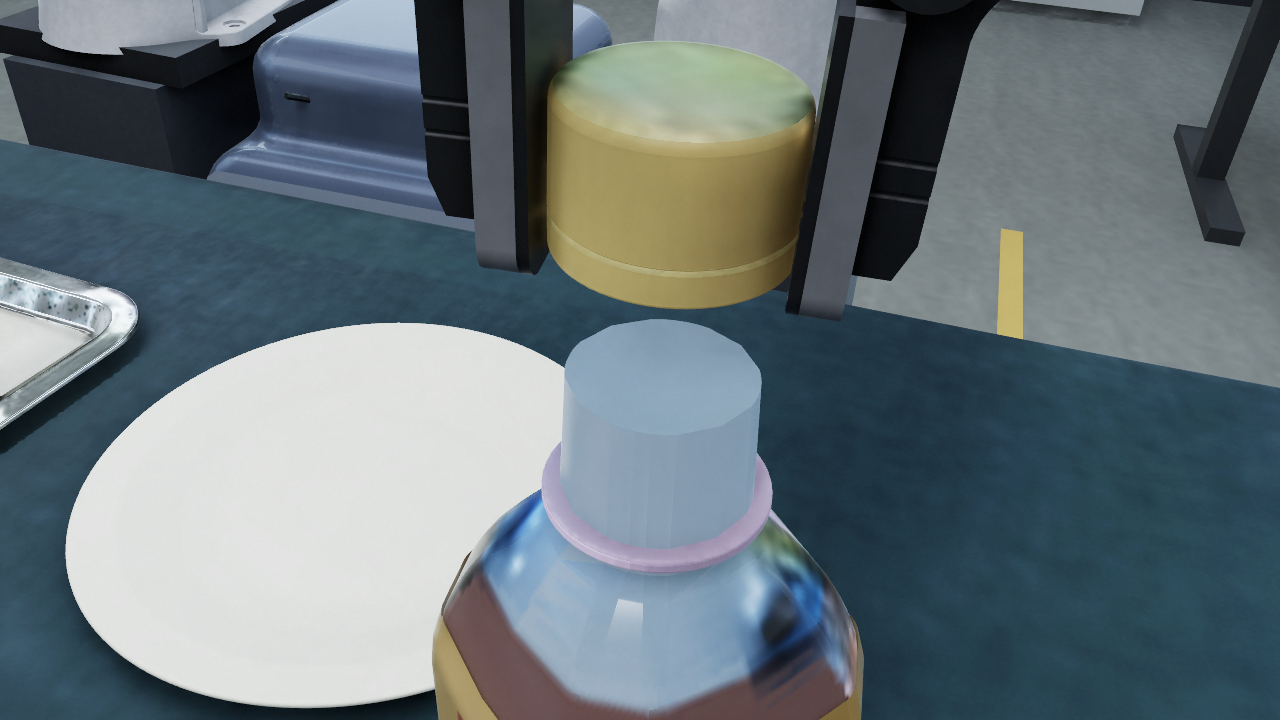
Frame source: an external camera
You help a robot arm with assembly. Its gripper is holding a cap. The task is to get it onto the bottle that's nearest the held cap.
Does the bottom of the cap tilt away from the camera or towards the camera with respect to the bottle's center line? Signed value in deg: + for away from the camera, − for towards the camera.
1
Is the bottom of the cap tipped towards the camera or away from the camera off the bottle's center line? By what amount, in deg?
1° away
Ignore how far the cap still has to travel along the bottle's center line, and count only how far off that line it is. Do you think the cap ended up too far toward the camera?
No
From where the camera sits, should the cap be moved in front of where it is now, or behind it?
in front
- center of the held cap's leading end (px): x=672, y=241
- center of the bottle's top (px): x=663, y=372
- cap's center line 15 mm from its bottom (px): x=680, y=132
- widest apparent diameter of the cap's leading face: 251 px
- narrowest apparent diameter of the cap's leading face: 124 px
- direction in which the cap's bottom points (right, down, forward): [-0.05, 0.81, 0.59]
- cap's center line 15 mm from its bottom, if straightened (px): x=679, y=131
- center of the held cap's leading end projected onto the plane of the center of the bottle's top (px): x=664, y=363
